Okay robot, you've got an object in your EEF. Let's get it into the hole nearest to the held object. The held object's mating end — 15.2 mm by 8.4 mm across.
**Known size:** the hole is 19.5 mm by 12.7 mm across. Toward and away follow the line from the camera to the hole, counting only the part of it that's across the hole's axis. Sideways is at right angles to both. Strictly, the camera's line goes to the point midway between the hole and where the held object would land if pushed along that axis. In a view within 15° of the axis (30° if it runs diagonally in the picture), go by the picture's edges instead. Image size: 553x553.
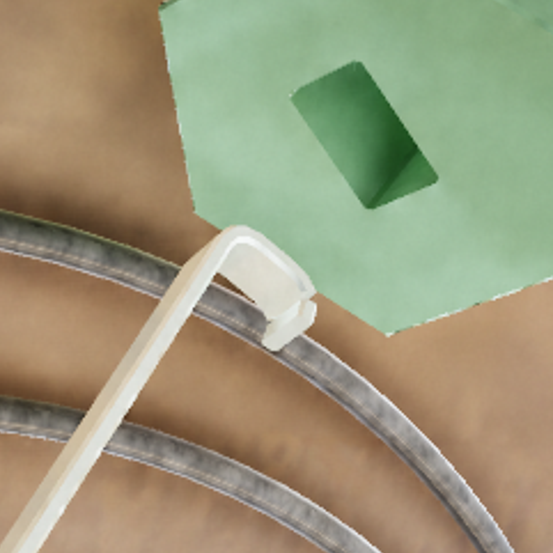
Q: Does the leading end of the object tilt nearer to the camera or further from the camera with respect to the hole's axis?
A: Nearer
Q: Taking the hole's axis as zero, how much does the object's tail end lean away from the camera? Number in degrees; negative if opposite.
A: 3
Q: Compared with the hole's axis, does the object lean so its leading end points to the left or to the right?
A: Left
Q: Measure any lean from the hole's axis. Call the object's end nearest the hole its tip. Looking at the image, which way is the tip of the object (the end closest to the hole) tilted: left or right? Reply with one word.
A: left
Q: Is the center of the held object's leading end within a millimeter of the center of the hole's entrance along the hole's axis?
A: No
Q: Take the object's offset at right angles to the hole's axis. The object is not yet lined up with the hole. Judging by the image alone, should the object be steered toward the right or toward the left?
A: Toward the left
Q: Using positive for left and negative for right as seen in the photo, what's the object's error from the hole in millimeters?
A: -1 mm
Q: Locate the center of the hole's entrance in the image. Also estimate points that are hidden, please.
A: x=363, y=137
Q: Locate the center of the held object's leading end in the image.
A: x=265, y=265
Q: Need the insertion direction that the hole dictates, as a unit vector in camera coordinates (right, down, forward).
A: [0.54, -0.60, 0.59]
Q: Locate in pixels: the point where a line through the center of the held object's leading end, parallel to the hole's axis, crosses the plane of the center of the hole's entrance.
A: x=375, y=130
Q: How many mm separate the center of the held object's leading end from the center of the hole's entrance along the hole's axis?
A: 32 mm
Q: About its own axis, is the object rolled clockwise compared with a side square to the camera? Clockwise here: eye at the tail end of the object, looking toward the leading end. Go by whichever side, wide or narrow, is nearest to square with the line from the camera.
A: Yes
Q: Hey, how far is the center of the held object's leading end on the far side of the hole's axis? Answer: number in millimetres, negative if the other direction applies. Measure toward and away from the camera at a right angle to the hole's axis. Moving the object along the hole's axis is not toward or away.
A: -2
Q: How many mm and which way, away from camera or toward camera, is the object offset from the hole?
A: 2 mm toward the camera.
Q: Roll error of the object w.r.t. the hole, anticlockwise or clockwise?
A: Anticlockwise
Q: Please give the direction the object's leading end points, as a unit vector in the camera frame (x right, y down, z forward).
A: [0.48, -0.69, 0.55]
